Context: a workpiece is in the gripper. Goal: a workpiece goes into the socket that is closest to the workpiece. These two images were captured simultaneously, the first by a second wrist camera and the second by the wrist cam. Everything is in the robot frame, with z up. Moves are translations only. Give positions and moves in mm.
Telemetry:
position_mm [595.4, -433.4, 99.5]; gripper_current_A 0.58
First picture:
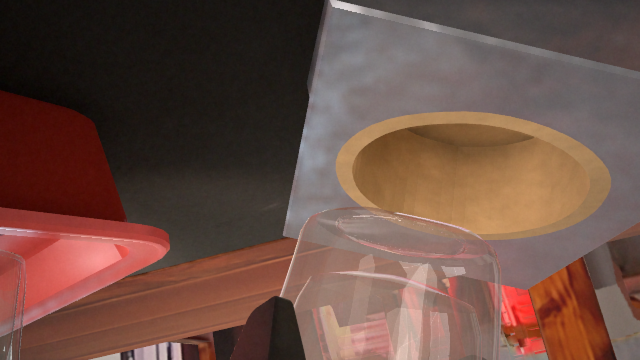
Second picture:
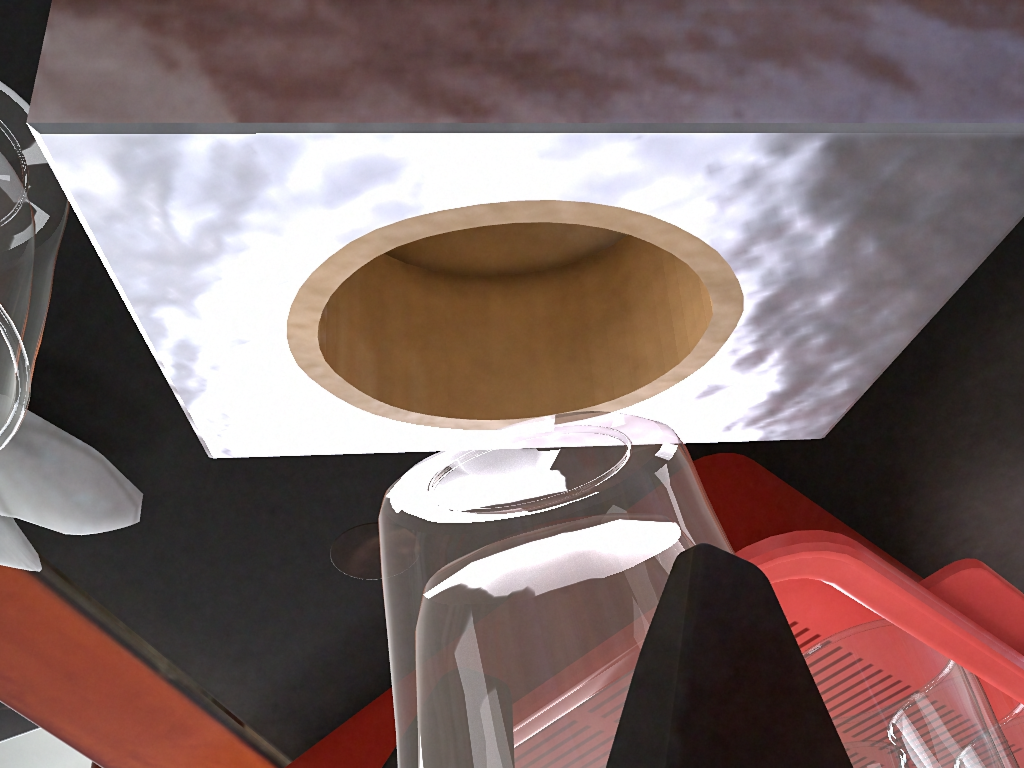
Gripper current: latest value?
0.58 A
